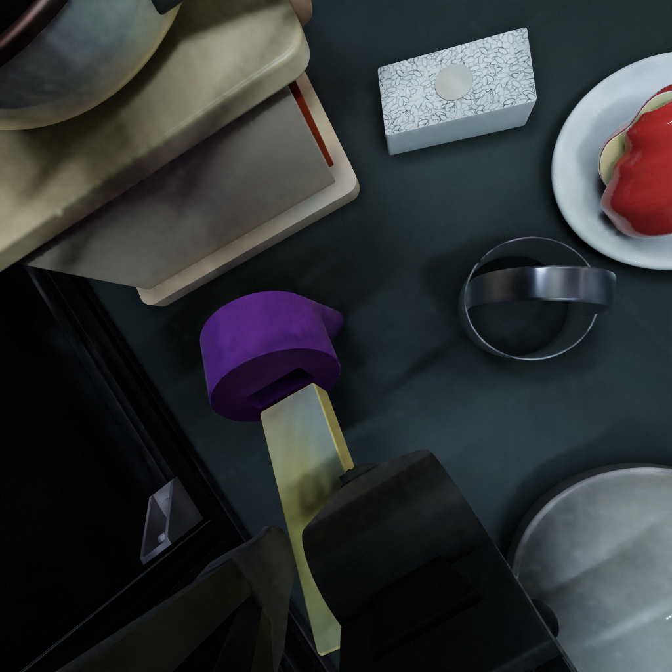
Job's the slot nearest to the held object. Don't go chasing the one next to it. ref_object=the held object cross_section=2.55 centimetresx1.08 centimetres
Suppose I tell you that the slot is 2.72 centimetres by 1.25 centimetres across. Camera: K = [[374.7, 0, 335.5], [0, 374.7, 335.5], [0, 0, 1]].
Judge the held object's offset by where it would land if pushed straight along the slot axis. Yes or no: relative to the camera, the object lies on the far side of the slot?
Yes
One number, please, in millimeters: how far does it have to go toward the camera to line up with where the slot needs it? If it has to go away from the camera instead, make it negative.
+3.3 mm
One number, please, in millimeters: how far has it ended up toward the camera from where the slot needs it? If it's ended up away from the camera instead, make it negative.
-3.3 mm
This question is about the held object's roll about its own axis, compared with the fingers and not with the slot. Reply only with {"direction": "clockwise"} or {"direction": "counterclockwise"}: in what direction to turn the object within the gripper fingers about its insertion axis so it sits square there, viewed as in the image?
{"direction": "clockwise"}
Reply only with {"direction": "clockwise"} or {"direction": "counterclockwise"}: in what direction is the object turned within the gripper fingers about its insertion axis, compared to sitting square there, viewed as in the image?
{"direction": "counterclockwise"}
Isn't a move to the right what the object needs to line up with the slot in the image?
No
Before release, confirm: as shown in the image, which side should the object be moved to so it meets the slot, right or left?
Left
